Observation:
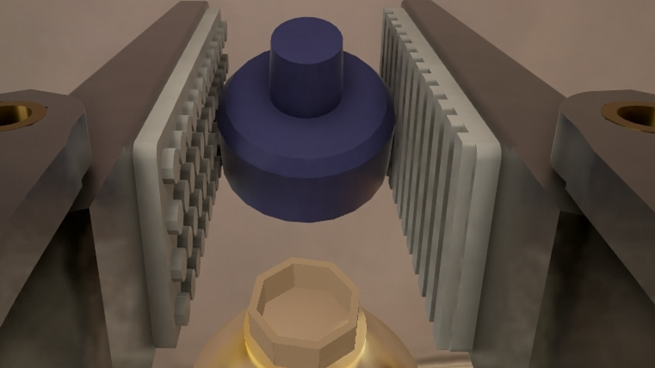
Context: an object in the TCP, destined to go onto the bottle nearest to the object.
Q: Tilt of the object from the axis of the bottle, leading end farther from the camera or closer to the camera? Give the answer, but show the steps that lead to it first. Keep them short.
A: Leading end at (304, 153)
20 mm back along its center line: (306, 51)
If it were straight, that would be at (304, 36)
The difference has a component of 13.6 px closer to the camera
At about 4.03 px/mm, that's 13.6 / 4.03 = 3.4 mm
Its top leans asin(3.4 / 20) = 10° that way, so its leading end points farther from the camera
Answer: farther
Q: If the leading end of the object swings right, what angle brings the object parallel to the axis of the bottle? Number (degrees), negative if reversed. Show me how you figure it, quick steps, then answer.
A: Leading end at (304, 153)
20 mm back along its center line: (306, 51)
If it were straight, that would be at (304, 36)
The difference has a component of 2.3 px right
At about 7.81 px/mm, that's 2.3 / 7.81 = 0.3 mm
Its top leans asin(0.3 / 20) = 1° that way, so its leading end points left
Answer: +1
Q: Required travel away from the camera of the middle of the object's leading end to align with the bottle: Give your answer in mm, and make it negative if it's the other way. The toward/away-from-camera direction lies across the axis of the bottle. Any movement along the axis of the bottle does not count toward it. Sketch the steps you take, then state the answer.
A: Leading end at (304, 153), bottle at (305, 300)
Gap along the axis ≈ 28.8 mm
Pushed straight on, it lands at (305, 277)
Its miss has a component of 23.2 px farther from the camera
Scale that way ≈ 4.55 px/mm
Offset = 23.2 / 4.55 = 5.1 mm
Answer: -5.1
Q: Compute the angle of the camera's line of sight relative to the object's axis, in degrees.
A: 40 deg
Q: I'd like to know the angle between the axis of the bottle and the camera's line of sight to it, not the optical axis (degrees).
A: 37 deg
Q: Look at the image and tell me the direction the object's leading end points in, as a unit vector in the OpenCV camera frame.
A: [0.03, 0.64, 0.77]
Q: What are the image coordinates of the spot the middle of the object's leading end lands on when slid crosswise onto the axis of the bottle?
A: (304, 176)
